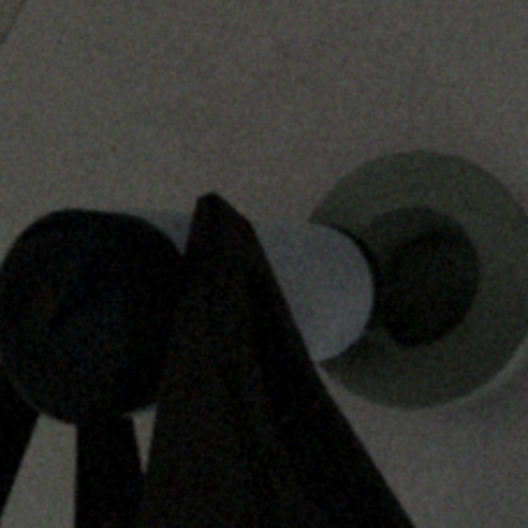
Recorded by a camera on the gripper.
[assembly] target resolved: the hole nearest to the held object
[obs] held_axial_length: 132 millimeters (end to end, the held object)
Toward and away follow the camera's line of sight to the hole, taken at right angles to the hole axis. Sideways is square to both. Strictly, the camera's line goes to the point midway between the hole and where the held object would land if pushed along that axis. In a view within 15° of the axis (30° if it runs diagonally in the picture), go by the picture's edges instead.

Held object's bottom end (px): (319, 291)
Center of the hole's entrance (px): (409, 276)
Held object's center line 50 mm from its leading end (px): (253, 300)
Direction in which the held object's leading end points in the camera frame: [0.53, -0.04, 0.85]
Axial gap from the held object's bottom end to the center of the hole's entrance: 5 mm
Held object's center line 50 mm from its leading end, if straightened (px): (249, 265)
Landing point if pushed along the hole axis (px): (324, 293)
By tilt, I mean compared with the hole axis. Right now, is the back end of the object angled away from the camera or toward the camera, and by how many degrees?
Toward the camera, 5.8 degrees
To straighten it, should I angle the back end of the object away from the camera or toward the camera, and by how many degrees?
Away from the camera, 5.8 degrees
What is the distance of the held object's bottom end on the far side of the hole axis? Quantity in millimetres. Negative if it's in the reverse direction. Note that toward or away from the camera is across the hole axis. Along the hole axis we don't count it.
+24
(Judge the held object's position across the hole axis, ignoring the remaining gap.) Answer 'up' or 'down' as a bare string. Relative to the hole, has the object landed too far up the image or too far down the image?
down
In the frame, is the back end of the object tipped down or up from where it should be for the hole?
down
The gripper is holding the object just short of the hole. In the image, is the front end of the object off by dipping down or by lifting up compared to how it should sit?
up
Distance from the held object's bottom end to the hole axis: 29 mm
